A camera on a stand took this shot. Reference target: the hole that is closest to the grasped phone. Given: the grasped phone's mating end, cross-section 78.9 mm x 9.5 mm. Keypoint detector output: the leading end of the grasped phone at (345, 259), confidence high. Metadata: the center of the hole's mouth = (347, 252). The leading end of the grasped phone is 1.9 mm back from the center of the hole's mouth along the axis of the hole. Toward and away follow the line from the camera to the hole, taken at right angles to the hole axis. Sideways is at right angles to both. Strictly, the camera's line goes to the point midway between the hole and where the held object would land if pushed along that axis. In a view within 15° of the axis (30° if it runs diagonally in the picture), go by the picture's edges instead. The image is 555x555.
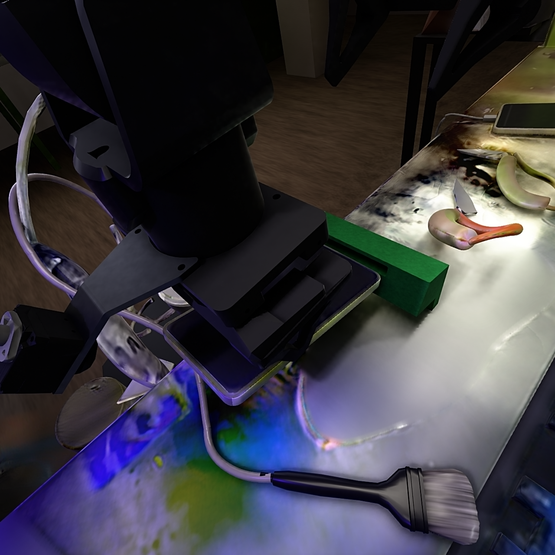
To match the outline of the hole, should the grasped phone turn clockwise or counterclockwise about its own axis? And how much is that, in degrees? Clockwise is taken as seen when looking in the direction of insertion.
counterclockwise, 1.3°

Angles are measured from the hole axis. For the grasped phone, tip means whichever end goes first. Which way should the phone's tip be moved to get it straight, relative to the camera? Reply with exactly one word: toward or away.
away

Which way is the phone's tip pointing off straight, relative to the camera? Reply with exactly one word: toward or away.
toward

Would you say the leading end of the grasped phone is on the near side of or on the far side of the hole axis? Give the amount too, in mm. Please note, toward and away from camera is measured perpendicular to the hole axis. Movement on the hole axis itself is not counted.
far side, 4.6 mm

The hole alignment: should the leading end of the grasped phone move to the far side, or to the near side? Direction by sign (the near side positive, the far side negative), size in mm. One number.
4.6

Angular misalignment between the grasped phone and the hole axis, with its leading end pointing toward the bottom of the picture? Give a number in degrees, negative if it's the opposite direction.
-2.3

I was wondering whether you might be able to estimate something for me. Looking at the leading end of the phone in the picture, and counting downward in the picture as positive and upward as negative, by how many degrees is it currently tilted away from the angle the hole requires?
-2.3°
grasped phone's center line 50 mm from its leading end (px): (308, 284)
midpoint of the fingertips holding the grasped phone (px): (259, 321)
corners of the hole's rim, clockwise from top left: (314, 231), (388, 267), (385, 277), (313, 240)
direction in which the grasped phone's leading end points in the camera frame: [0.71, -0.44, 0.54]
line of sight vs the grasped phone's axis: 45.7°
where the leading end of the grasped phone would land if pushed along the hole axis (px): (346, 258)
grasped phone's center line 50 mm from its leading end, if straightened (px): (308, 282)
